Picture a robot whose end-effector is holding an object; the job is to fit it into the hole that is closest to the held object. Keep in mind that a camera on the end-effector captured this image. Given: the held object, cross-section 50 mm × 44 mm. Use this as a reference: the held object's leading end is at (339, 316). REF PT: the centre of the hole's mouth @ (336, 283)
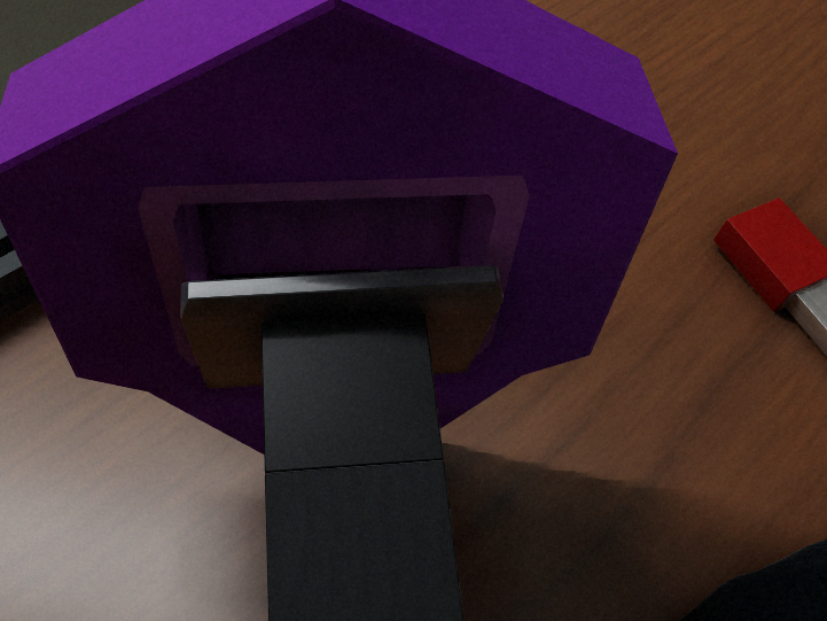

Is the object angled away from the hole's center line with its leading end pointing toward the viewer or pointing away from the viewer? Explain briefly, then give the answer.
If it were straight, the object would be seen about 58° from end-on
It's seen about 69° from end-on
Its rear end leans 69 - 58 = 11° away from the viewer, so its leading end points toward the viewer
=> Toward
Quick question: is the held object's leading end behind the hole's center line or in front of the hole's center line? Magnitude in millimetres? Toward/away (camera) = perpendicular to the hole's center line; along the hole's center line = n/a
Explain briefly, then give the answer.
Leading end at (339, 316), hole at (336, 283)
Gap along the axis ≈ 4.3 mm
Pushed straight in, it lands at (338, 295)
Its miss has a component of 12.7 px away from the viewer
Scale that way ≈ 3.19 px/mm
Offset = 12.7 / 3.19 = 4.0 mm
=> 4.0 mm behind
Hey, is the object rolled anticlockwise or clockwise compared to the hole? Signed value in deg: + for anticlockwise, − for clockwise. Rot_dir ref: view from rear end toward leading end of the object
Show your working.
Across its leading end, its midline runs from (195, 324) to (478, 308)
Matched to the hole, that would run from (195, 325) to (479, 307)
So it's rolled about 1° clockwise
=> -1
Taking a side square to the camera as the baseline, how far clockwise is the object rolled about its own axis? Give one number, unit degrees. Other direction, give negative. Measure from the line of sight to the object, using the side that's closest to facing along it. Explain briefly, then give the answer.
Across its leading end, its midline runs from (195, 324) to (478, 308)
Square to the camera, that would run from (196, 327) to (480, 305)
So it's rolled about 3° clockwise
=> 3
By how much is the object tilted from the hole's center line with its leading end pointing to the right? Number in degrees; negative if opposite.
-1
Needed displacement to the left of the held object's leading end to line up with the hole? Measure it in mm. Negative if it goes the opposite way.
0.2
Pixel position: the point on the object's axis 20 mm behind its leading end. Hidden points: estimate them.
(347, 430)
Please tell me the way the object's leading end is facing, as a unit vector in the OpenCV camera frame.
[-0.08, -0.87, 0.49]
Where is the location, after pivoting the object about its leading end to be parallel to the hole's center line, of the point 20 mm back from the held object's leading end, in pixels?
(344, 422)
